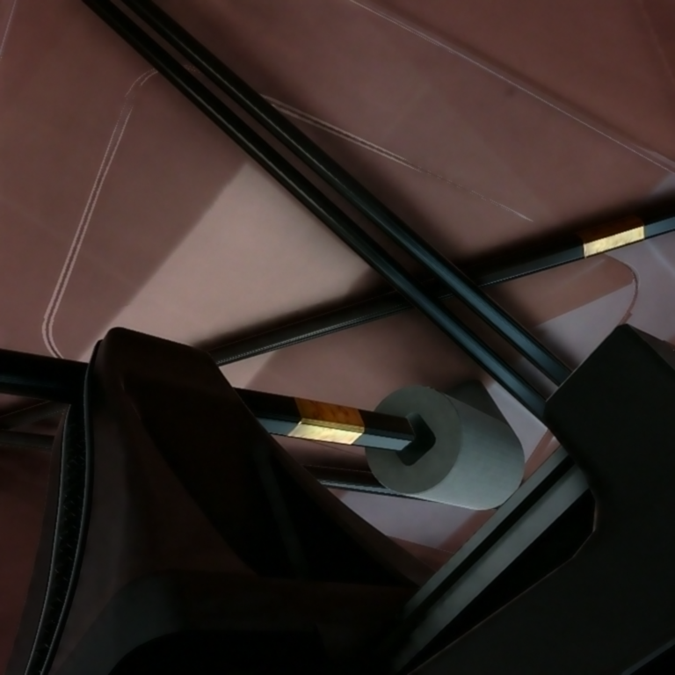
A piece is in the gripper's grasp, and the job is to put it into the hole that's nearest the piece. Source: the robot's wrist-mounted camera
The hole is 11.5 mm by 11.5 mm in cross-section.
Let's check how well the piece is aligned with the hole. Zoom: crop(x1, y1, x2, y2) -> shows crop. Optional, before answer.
crop(330, 330, 520, 520)
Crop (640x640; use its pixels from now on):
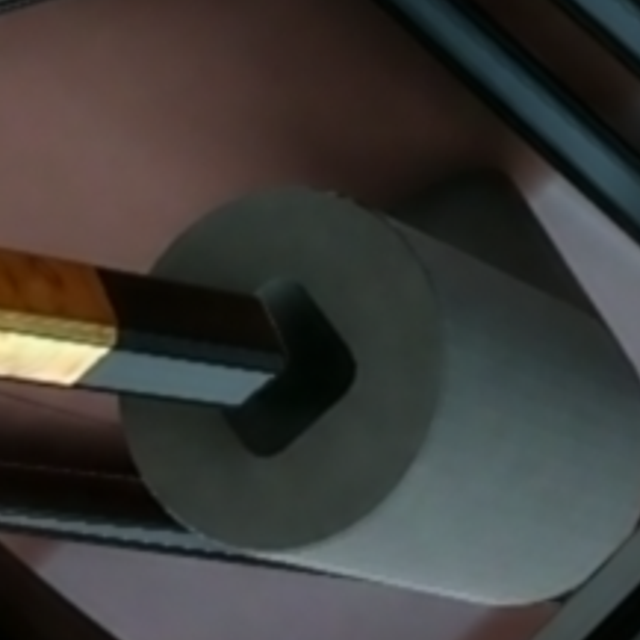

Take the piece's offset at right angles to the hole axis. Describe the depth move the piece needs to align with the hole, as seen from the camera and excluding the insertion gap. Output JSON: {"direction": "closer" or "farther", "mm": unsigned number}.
{"direction": "farther", "mm": 3}

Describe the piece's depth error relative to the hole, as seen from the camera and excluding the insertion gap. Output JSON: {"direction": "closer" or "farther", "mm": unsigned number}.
{"direction": "closer", "mm": 3}

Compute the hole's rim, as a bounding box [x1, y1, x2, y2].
[183, 263, 368, 471]

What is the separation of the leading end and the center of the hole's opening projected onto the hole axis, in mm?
10 mm

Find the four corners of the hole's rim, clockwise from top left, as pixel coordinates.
[183, 359], [286, 263], [368, 373], [260, 471]

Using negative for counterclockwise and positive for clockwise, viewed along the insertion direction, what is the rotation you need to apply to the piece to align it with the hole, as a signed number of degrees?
-9°

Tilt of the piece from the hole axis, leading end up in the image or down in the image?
Up

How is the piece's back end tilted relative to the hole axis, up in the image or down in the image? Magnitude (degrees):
Down, 7°

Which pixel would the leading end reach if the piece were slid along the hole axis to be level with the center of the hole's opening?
[308, 373]

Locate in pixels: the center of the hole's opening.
[273, 366]

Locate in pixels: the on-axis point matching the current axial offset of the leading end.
[211, 344]

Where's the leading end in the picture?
[247, 352]

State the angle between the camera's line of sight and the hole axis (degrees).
29°

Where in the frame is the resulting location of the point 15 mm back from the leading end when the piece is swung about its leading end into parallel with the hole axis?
[145, 317]

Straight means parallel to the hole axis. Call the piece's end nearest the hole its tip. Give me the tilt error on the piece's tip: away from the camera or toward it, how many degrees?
Toward the camera, 12°

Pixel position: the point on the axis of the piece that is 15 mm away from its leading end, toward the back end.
[105, 330]
